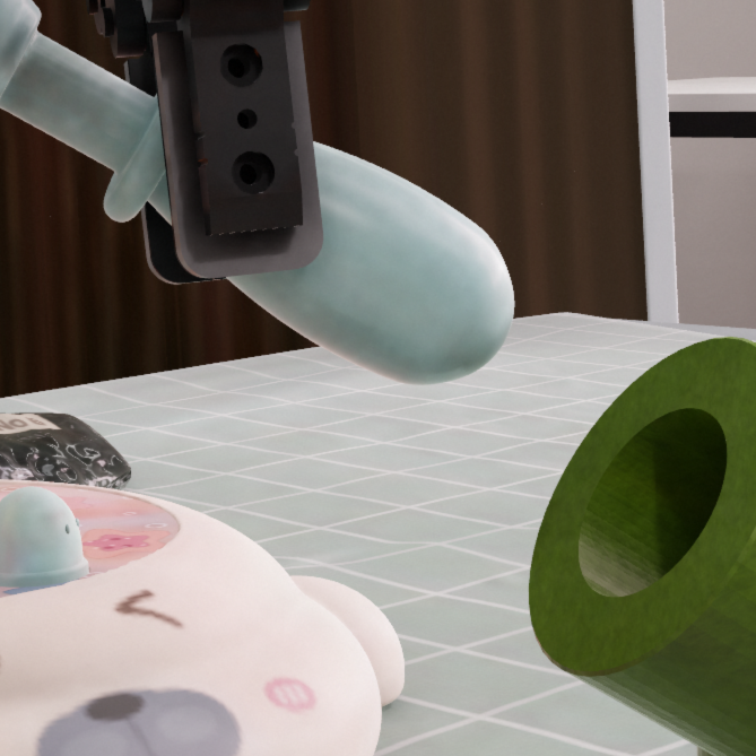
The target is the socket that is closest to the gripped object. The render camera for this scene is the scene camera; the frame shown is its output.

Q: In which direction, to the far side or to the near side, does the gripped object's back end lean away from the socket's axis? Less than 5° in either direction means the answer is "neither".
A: far side
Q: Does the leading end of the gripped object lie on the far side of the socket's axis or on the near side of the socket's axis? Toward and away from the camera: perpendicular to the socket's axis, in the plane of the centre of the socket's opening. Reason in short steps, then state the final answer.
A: Leading end at (502, 340), socket at (650, 500)
Gap along the axis ≈ 29.5 mm
Pushed straight in, it lands at (634, 424)
Its miss has a component of 54.6 px to the far side
Scale that way ≈ 3.06 px/mm
Offset = 54.6 / 3.06 = 17.8 mm
Answer: far side
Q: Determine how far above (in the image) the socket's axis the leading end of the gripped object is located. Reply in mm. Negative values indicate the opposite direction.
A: 9.3
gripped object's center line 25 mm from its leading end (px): (371, 268)
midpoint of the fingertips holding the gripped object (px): (229, 232)
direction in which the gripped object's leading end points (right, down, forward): [0.86, 0.47, 0.21]
